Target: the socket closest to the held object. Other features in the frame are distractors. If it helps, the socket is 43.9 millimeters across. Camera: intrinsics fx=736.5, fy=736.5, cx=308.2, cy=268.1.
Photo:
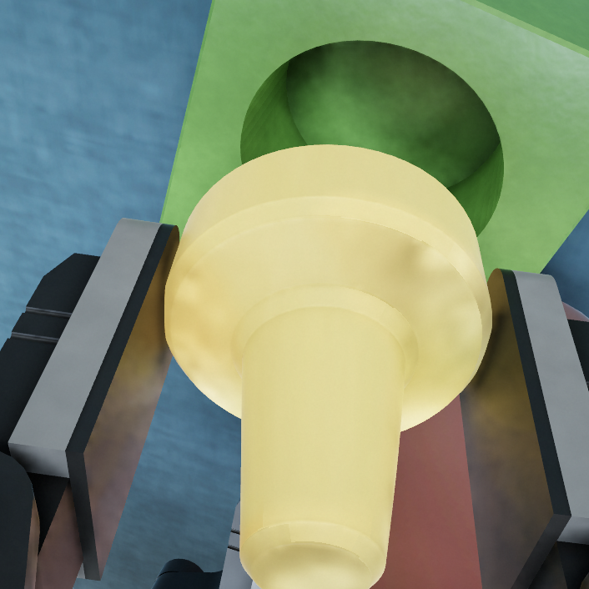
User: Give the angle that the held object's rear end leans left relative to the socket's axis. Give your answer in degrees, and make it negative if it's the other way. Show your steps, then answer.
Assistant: Leading end at [329, 272]
30 mm back along its center line: [316, 450]
If it were straight, that would be at [262, 440]
The difference has a component of 53.5 px right
At about 9.14 px/mm, that's 53.5 / 9.14 = 5.9 mm
Its rear end leans asin(5.9 / 30) = 11° that way, so its leading end points left
So: -11

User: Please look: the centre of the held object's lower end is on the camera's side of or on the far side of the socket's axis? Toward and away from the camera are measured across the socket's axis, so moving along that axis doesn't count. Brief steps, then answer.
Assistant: Leading end at [329, 272], socket at [367, 170]
Gap along the axis ≈ 24.8 mm
Pushed straight in, it lands at [365, 179]
Its miss has a component of 9.1 px away from the camera
Scale that way ≈ 5.12 px/mm
Offset = 9.1 / 5.12 = 1.8 mm
So: Far side
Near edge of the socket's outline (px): [415, 50]
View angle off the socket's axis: 33 degrees
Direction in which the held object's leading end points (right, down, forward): [0.07, -0.65, 0.76]
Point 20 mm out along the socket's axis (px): [338, 242]
